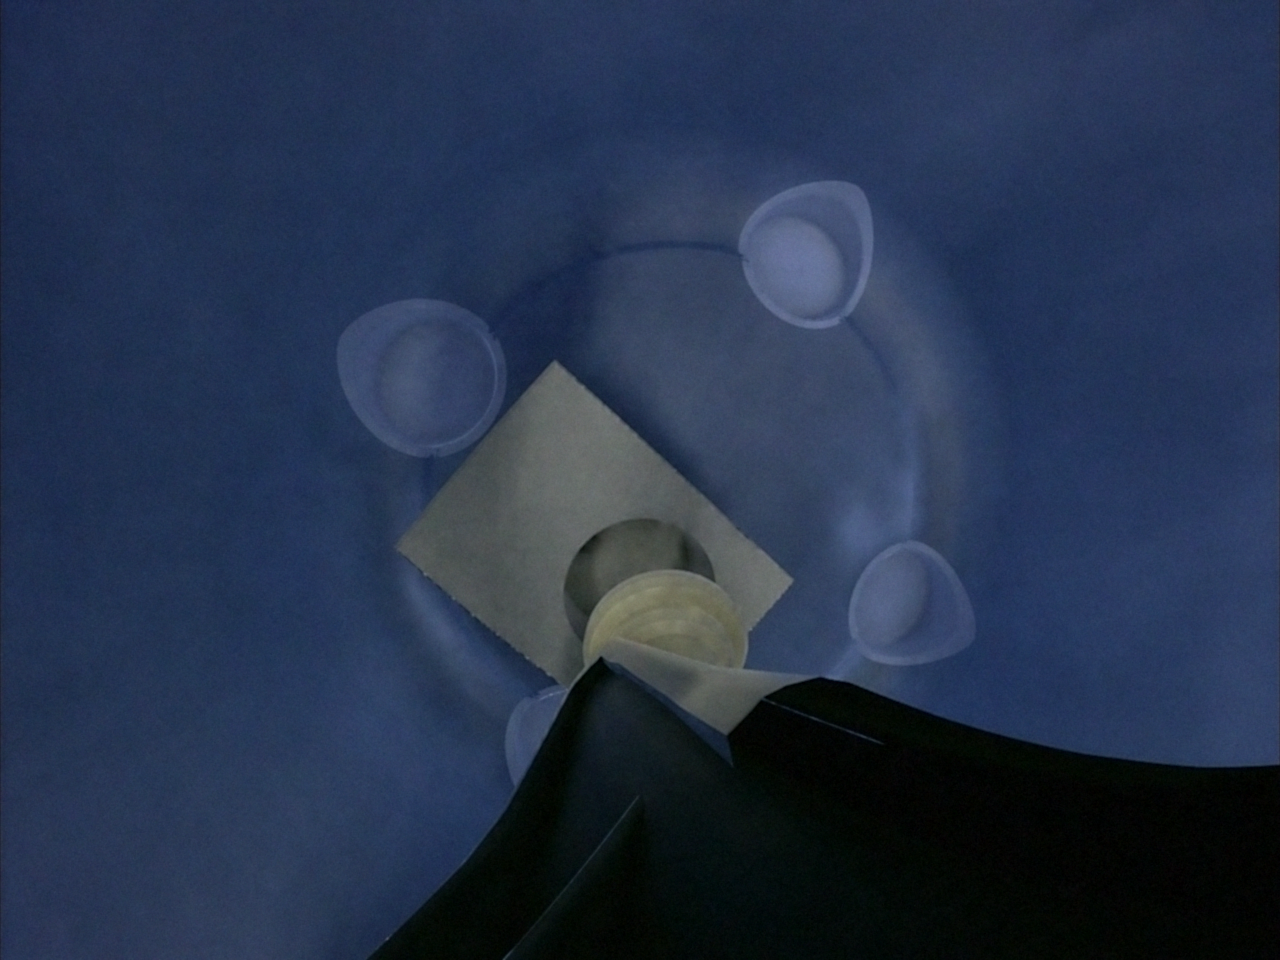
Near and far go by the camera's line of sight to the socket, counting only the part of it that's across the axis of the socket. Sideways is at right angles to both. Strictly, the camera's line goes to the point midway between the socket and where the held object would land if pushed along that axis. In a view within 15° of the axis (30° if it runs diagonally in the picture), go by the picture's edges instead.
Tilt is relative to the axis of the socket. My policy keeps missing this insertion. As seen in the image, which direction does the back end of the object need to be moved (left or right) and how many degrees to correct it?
Right, 8 degrees
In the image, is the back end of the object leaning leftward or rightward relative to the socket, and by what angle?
Leftward, 8°
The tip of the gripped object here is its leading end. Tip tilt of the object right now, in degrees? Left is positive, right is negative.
-8°
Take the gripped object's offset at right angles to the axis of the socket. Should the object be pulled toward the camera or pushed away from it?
pulled
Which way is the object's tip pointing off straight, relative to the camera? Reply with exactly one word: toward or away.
toward
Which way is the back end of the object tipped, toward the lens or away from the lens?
Away from the lens
